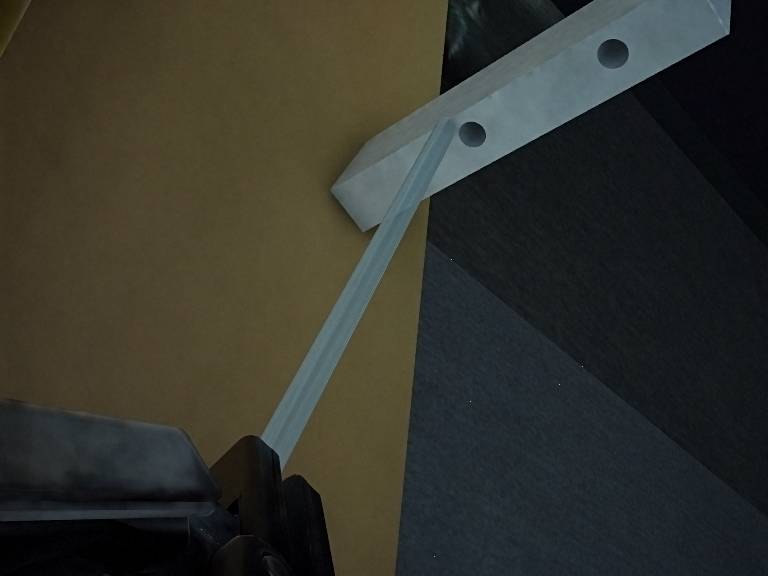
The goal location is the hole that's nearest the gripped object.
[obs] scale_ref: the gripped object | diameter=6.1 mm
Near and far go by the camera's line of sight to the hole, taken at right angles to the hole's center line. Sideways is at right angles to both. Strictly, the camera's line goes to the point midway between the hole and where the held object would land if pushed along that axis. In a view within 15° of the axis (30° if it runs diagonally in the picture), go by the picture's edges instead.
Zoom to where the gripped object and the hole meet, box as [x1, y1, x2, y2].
[380, 90, 500, 210]
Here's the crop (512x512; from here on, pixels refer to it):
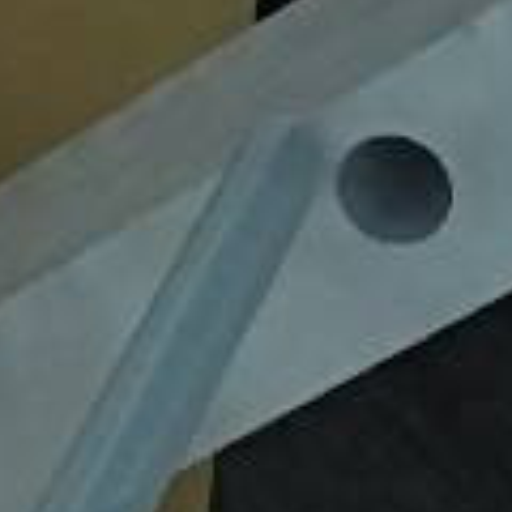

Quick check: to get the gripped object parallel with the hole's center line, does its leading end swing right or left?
Right

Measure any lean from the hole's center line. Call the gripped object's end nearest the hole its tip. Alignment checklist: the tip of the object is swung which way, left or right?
left

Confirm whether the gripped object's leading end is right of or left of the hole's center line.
Left
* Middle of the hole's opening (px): [393, 190]
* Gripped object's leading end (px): [285, 157]
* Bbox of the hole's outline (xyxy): [336, 135, 452, 243]
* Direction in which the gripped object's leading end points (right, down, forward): [0.29, -0.57, 0.77]

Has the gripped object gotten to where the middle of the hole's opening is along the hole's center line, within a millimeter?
Yes
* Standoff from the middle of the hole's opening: 0.2 mm
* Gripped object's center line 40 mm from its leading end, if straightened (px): [111, 436]
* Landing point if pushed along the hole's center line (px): [286, 155]
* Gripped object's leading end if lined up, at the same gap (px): [393, 191]
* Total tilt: 2°
